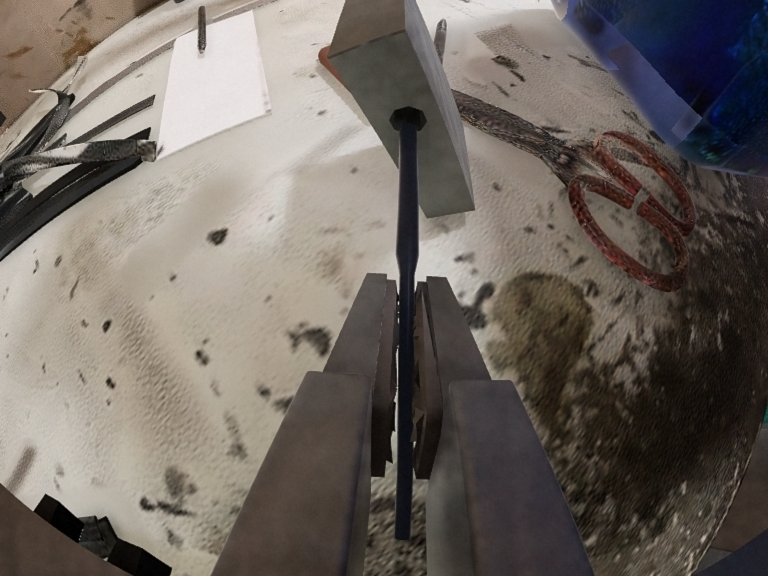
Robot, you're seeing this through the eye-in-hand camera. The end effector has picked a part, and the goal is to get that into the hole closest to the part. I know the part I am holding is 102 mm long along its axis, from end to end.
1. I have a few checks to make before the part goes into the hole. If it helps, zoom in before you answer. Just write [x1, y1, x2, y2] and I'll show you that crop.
[330, 50, 470, 190]
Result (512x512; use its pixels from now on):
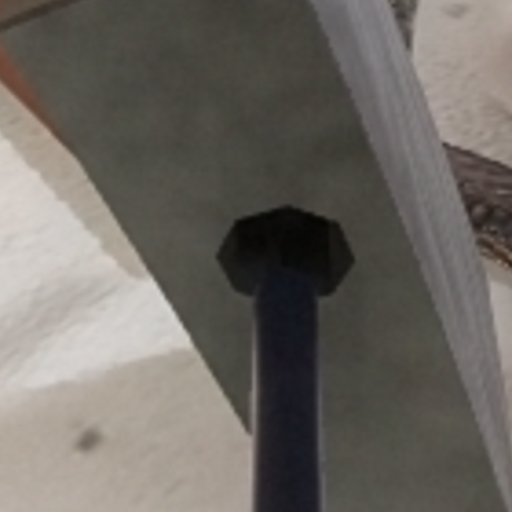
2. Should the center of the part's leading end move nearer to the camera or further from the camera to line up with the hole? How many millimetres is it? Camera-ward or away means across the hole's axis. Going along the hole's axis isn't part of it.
2 mm nearer
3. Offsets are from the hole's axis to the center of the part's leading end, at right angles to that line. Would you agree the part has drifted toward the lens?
No
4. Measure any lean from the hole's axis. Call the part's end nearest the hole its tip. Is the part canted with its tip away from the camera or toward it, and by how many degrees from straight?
Tip away from the camera, 7°
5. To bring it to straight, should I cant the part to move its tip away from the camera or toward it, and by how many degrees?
Tip toward the camera, 7°
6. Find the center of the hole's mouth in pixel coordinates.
(285, 257)
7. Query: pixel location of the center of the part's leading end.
(285, 292)
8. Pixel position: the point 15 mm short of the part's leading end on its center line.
(286, 406)
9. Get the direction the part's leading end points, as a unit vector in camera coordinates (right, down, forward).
[0.04, -0.88, 0.48]
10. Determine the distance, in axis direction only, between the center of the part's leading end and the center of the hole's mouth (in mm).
2
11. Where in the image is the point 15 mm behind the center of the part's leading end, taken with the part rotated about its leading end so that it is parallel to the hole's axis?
(287, 424)
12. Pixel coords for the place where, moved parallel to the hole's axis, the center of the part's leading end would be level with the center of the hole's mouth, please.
(285, 273)
